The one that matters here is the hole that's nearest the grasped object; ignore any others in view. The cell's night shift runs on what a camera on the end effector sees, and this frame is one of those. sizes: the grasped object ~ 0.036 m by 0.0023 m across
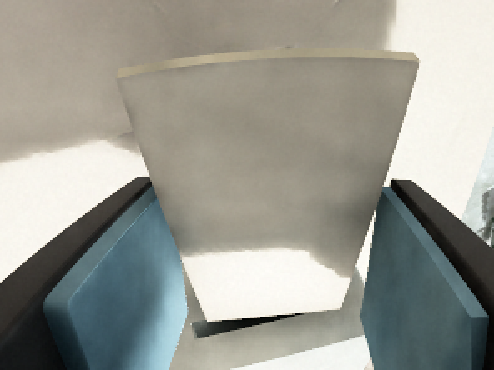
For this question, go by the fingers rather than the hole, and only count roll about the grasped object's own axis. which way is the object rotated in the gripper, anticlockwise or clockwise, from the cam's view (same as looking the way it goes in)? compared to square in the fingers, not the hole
anticlockwise
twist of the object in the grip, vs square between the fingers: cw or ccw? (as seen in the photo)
ccw
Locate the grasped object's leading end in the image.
(273, 311)
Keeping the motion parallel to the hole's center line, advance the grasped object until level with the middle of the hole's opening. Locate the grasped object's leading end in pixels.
(274, 319)
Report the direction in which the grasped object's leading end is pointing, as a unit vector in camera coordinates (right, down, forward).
[0.01, 0.48, 0.88]
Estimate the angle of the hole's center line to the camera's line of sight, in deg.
28 degrees
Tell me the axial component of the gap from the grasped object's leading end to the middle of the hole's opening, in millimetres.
4 mm
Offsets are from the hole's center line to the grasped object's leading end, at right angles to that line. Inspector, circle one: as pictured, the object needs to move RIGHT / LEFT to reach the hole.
Left
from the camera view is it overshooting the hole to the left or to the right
to the right
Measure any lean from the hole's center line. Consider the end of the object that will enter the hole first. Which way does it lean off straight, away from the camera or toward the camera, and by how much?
Away from the camera, 5°
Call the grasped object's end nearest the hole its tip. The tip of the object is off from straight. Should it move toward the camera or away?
toward
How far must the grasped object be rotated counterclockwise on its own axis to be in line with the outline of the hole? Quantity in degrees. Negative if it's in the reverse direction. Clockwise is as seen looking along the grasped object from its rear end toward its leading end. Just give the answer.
+9
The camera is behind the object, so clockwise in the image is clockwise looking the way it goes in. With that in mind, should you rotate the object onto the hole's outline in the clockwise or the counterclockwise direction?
Rotate it in the counterclockwise direction.
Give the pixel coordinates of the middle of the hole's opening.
(260, 315)
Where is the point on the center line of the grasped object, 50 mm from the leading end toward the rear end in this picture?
(272, 181)
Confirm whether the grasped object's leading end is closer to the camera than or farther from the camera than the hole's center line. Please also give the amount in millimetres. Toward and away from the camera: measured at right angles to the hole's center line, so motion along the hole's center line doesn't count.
closer, 1 mm
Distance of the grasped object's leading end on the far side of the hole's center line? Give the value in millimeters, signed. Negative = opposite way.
-1
